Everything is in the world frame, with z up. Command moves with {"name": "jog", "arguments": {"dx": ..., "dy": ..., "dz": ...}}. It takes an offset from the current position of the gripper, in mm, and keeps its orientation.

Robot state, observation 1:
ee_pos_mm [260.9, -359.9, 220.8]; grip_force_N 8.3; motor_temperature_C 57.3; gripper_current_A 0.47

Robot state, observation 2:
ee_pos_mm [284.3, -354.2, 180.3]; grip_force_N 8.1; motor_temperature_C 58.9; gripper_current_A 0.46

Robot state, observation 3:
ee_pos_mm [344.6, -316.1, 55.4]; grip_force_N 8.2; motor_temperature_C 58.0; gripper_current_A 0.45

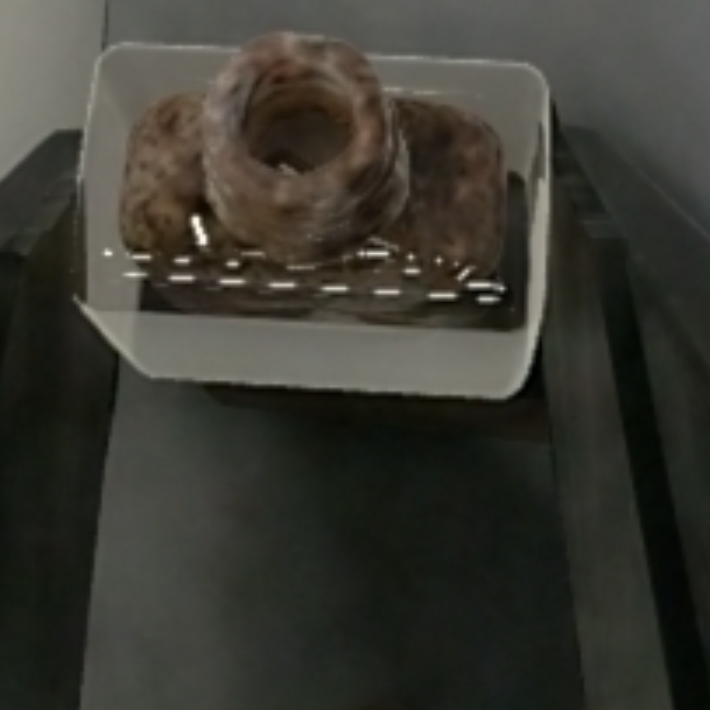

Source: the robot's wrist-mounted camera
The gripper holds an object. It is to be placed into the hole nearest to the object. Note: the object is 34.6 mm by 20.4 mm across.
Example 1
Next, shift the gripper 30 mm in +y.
{"name": "jog", "arguments": {"dx": 0.0, "dy": 30.0, "dz": 0.0}}
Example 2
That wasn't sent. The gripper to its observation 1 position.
{"name": "jog", "arguments": {"dx": -83.7, "dy": -43.8, "dz": 165.4}}
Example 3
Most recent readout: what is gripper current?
0.45 A
